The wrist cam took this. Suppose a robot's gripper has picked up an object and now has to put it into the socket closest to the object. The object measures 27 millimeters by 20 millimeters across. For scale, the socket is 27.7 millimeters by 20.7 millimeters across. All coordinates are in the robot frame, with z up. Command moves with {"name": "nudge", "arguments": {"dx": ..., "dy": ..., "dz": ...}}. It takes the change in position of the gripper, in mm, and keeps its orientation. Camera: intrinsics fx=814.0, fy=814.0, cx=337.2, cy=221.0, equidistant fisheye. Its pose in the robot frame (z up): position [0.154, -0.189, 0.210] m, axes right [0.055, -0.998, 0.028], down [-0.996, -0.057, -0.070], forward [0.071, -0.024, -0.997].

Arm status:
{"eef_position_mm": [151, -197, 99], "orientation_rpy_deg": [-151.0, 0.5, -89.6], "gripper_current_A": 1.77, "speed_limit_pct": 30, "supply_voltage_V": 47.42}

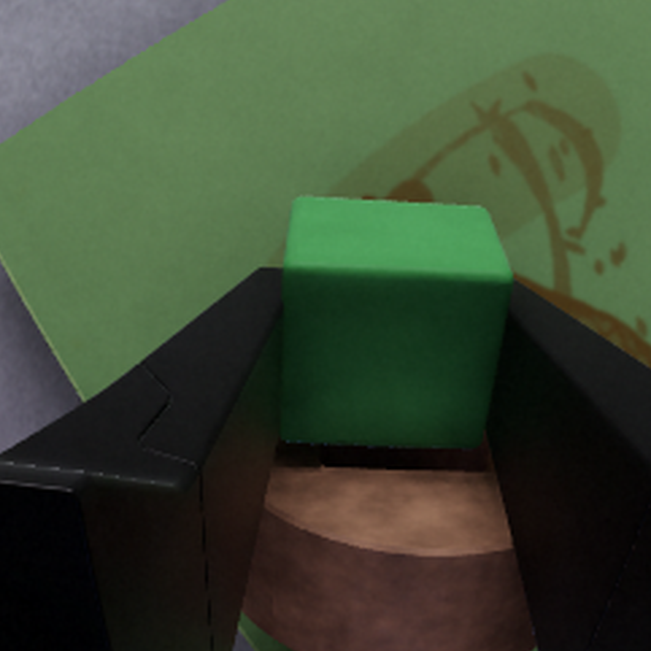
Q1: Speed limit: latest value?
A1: 30%
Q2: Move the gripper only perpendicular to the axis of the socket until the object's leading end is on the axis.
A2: {"name": "nudge", "arguments": {"dx": 1, "dy": -6, "dz": -3}}
